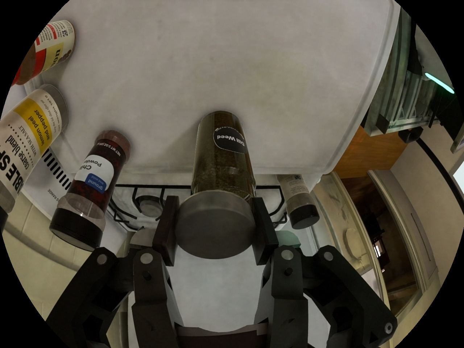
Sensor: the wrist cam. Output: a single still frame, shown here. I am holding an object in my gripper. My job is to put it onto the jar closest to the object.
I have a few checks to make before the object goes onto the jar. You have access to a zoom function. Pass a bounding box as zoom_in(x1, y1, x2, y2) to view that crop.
zoom_in(150, 130, 310, 290)
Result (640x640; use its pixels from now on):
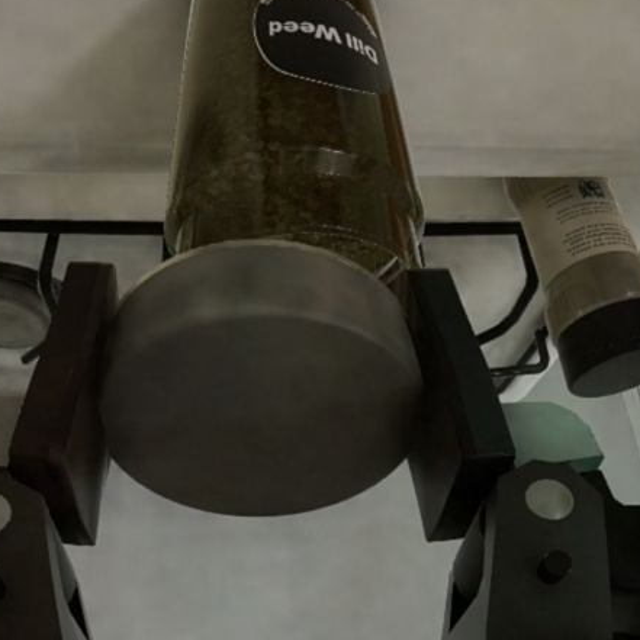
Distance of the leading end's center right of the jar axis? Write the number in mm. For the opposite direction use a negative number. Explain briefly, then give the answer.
Leading end at (258, 363), jar at (299, 303)
Gap along the axis ≈ 10.1 mm
Pushed straight on, it lands at (257, 304)
Its miss has a component of 42.6 px left
Scale that way ≈ 6.46 px/mm
Offset = 42.6 / 6.46 = 6.6 mm
Final answer: -6.6
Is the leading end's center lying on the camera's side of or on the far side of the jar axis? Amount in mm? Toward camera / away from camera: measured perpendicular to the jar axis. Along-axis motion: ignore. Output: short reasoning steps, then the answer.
Leading end at (258, 363), jar at (299, 303)
Gap along the axis ≈ 10.1 mm
Pushed straight on, it lands at (257, 304)
Its miss has a component of 0.4 px towards the camera
Scale that way ≈ 3.29 px/mm
Offset = 0.4 / 3.29 = 0.1 mm
Final answer: 0.1 mm to the camera's side
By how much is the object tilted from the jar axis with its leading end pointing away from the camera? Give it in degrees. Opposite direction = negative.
18
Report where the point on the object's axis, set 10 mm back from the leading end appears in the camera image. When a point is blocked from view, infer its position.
(260, 415)
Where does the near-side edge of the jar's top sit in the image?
(300, 226)
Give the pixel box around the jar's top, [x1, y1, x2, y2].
[173, 227, 425, 358]
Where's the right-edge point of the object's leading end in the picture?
(410, 352)
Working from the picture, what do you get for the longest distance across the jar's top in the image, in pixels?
252
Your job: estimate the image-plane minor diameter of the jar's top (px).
130
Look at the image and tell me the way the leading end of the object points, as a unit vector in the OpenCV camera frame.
[-0.10, -0.49, 0.86]
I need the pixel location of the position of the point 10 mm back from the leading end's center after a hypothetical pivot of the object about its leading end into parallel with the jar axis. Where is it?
(260, 426)
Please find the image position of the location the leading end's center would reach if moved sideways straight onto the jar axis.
(303, 361)
